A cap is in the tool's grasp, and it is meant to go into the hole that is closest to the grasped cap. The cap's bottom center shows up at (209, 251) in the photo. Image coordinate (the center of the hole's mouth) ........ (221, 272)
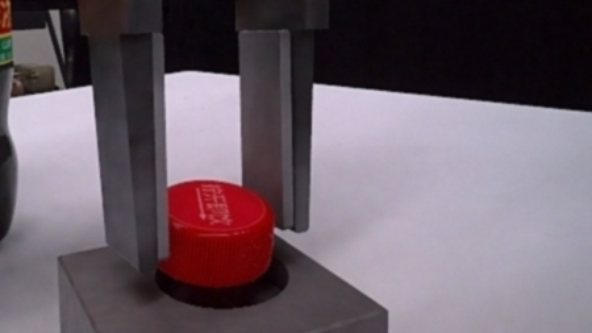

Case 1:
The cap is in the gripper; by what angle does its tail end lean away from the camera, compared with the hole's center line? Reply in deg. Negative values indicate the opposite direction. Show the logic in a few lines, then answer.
If it were straight, the cap would be seen about 65° from end-on
It's seen about 59° from end-on
Its tail end leans 65 - 59 = 6° towards the camera, so its bottom points away from the camera
So: -6

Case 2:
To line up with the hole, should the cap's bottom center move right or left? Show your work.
Bottom at (209, 251), hole at (221, 272)
Gap along the axis ≈ 3.9 mm
Pushed straight in, it lands at (209, 266)
Its miss has a component of 12.1 px left
Scale that way ≈ 4.16 px/mm
Offset = 12.1 / 4.16 = 2.9 mm
So: Right

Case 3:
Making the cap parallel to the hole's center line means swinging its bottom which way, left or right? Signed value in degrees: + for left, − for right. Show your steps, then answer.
Bottom at (209, 251)
10 mm back along its center line: (212, 213)
If it were straight, that would be at (208, 211)
The difference has a component of 3.7 px right
At about 4.17 px/mm, that's 3.7 / 4.17 = 0.9 mm
Its tail end leans asin(0.9 / 10) = 5° that way, so its bottom points left
So: -5

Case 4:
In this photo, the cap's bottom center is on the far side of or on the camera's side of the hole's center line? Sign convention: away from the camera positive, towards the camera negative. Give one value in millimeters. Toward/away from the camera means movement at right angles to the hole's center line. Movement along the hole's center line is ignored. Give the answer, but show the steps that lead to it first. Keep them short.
Bottom at (209, 251), hole at (221, 272)
Gap along the axis ≈ 3.9 mm
Pushed straight in, it lands at (209, 266)
Its miss has a component of 6.5 px away from the camera
Scale that way ≈ 1.97 px/mm
Offset = 6.5 / 1.97 = 3.3 mm
So: 3.3
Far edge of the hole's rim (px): (220, 244)
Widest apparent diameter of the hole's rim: 133 px
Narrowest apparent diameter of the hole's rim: 65 px
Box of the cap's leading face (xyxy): [148, 220, 270, 288]
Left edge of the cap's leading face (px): (148, 246)
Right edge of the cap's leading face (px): (270, 255)
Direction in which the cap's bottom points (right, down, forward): [-0.07, 0.97, 0.22]
